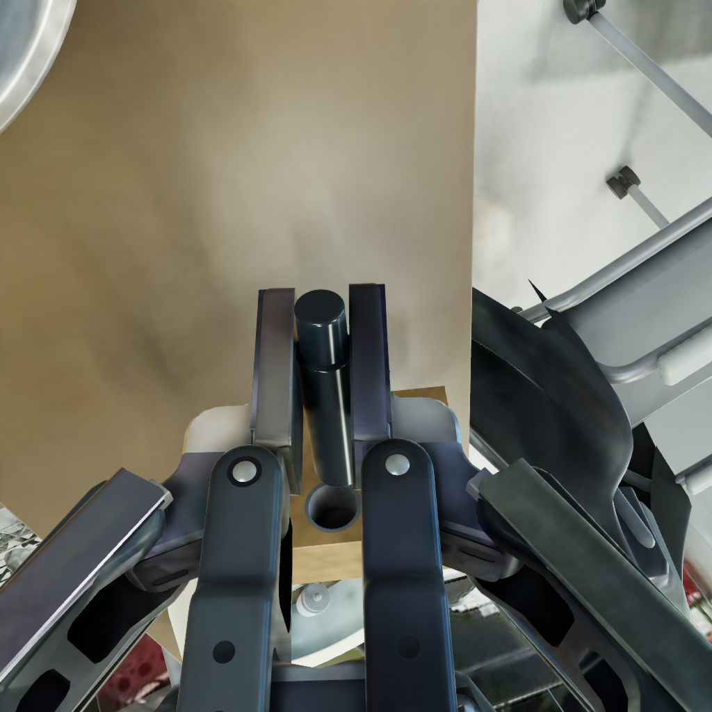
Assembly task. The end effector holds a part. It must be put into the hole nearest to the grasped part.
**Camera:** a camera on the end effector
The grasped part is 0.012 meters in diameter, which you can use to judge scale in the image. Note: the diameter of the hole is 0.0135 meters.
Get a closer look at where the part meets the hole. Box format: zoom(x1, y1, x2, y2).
zoom(190, 340, 500, 650)
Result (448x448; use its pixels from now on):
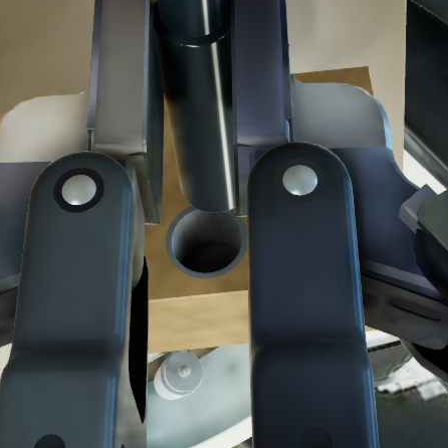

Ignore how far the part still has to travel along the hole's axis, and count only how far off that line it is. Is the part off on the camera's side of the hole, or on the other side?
the camera's side

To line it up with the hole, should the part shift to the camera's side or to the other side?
the other side

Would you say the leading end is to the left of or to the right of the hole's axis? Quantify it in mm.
3.5 mm right

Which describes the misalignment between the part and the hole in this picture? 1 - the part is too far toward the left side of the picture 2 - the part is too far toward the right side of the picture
2

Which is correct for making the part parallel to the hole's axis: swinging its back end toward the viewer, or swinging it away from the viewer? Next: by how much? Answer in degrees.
3.6° toward

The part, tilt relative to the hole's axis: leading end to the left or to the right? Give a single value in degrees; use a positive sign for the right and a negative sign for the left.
-1.1

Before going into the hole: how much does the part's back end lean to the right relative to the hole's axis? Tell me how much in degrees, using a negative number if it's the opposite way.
1.1
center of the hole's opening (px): (206, 239)
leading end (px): (216, 182)
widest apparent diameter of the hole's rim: 71 px
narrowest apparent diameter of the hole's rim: 64 px
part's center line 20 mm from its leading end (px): (207, 110)
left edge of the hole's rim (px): (171, 246)
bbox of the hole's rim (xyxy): [171, 207, 242, 273]
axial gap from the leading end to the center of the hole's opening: 30.5 mm
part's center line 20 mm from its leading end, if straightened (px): (206, 117)
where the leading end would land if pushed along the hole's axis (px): (229, 261)
